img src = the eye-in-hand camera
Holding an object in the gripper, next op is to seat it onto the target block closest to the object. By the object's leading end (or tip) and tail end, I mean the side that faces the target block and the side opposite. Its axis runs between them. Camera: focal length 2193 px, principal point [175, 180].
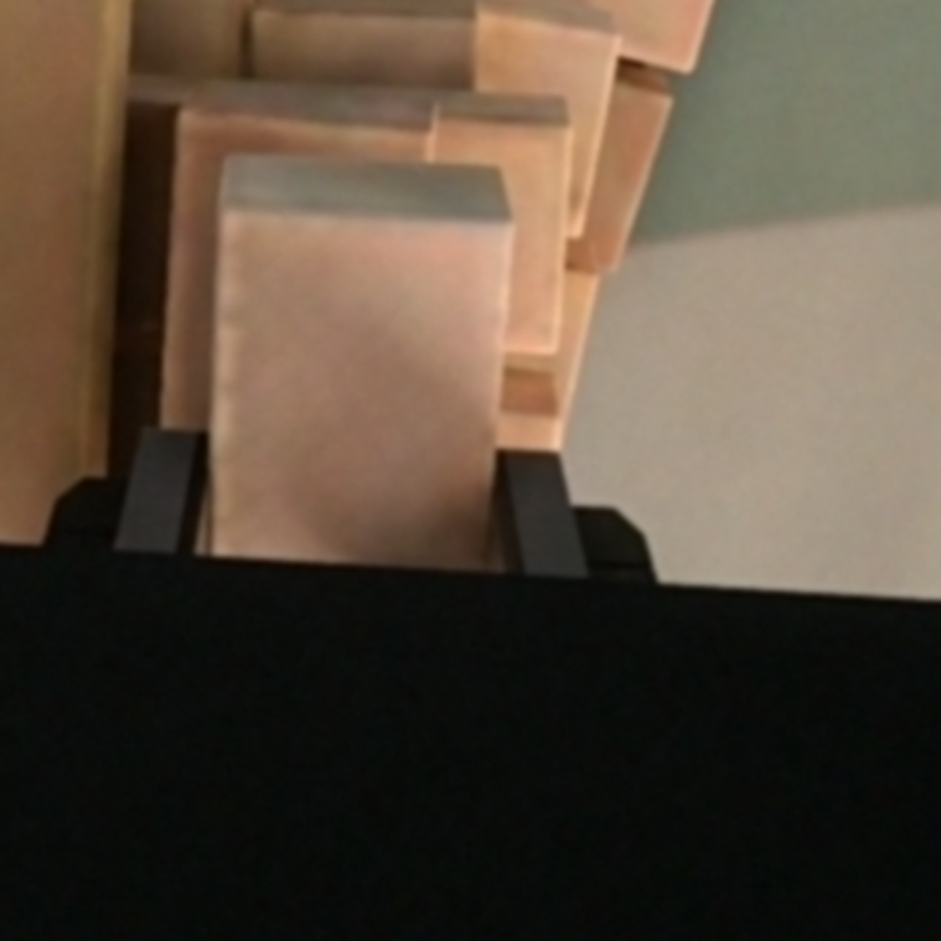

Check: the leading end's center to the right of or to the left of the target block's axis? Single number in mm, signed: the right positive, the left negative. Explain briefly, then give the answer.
Leading end at [342, 530], target block at [279, 485]
Gap along the axis ≈ 10.3 mm
Pushed straight on, it lands at [349, 489]
Its miss has a component of 69.0 px to the right
Scale that way ≈ 10.06 px/mm
Offset = 69.0 / 10.06 = 6.9 mm
So: +6.9

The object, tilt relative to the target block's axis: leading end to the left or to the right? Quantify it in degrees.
5 deg left

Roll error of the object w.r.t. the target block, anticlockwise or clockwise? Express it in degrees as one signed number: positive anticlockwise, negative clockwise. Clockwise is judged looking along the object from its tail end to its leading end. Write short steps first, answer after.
Across its leading end, its midline runs from [212, 523] to [473, 537]
Matched to the target block, that would run from [212, 521] to [473, 539]
So it's rolled about 1° anticlockwise
So: +1

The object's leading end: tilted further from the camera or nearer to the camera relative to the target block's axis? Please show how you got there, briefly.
If it were straight, the object would be seen about 23° from end-on
It's seen about 28° from end-on
Its tail end leans 28 - 23 = 5° further from the camera, so its leading end points nearer to the camera
So: Nearer

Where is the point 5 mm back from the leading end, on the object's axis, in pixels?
[342, 556]

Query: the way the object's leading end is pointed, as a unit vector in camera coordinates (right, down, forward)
[0.07, -0.33, 0.94]

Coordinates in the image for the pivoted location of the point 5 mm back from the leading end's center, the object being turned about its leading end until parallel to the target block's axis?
[339, 551]
